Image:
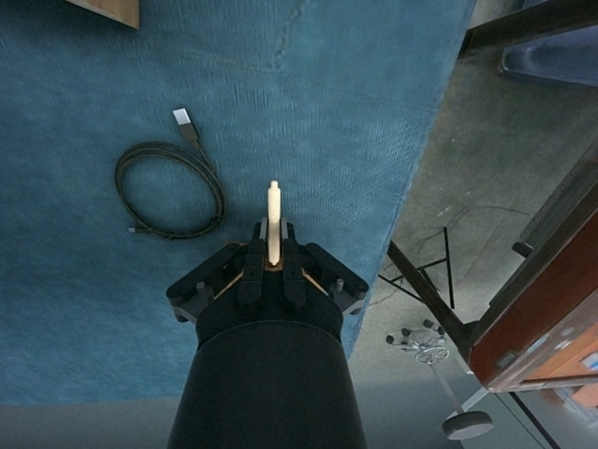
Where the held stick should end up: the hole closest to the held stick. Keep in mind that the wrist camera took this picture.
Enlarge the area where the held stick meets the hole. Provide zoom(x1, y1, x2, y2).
zoom(230, 220, 330, 320)
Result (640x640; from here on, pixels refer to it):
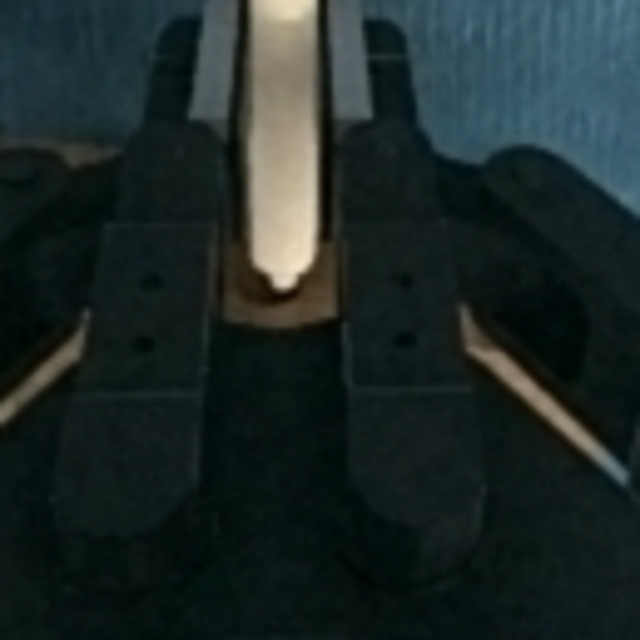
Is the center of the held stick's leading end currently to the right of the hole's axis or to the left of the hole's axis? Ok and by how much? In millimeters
right, 2.6 mm
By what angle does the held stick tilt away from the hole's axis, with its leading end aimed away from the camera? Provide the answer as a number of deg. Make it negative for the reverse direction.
2
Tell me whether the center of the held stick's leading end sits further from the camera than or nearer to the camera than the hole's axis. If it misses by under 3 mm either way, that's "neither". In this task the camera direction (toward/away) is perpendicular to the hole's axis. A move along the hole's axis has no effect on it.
neither
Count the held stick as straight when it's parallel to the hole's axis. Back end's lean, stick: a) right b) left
b
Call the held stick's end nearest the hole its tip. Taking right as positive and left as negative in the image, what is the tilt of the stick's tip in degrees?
2°
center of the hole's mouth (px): (268, 282)
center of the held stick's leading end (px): (283, 282)
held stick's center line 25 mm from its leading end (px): (283, 173)
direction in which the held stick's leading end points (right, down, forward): [-0.07, 0.84, 0.54]
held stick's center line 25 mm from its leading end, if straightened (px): (288, 169)
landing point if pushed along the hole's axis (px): (283, 288)
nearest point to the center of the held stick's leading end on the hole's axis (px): (268, 276)
